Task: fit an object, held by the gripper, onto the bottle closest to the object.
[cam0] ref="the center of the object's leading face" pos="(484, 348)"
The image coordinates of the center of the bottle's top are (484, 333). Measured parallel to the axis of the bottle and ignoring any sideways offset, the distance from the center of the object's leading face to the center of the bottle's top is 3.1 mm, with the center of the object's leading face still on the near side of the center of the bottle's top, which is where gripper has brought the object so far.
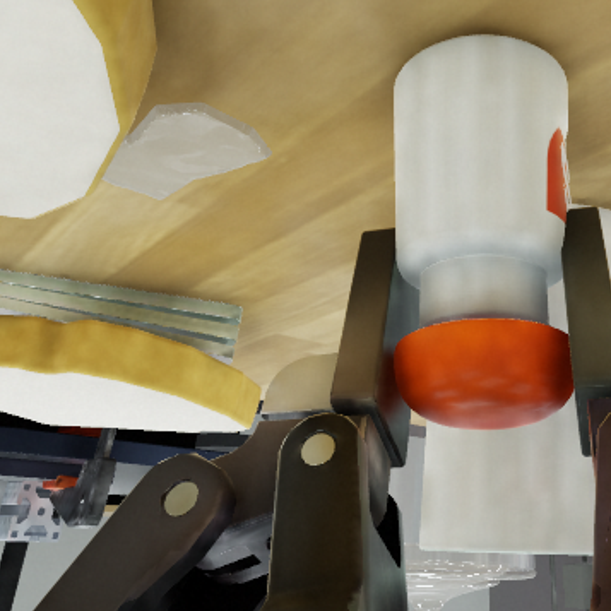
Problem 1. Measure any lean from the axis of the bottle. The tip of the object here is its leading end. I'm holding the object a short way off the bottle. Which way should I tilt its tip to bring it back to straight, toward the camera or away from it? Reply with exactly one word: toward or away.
toward
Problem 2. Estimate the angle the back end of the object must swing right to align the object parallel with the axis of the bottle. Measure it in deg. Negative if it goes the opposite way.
-1
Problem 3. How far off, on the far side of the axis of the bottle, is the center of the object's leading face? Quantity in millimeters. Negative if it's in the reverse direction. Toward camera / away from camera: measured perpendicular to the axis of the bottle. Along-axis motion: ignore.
-1.9
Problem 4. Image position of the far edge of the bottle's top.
(484, 350)
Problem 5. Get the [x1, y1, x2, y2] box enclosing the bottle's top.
[420, 313, 549, 350]
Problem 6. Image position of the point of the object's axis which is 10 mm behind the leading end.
(487, 409)
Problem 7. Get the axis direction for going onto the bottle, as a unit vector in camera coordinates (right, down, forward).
[0.02, -0.90, 0.43]
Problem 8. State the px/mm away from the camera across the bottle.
1.7
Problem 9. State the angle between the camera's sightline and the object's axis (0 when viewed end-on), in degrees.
72°
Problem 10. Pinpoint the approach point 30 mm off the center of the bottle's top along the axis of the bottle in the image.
(487, 527)
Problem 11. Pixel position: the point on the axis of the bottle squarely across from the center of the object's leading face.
(484, 351)
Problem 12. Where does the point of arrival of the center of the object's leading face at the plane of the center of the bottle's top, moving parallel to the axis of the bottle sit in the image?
(484, 330)
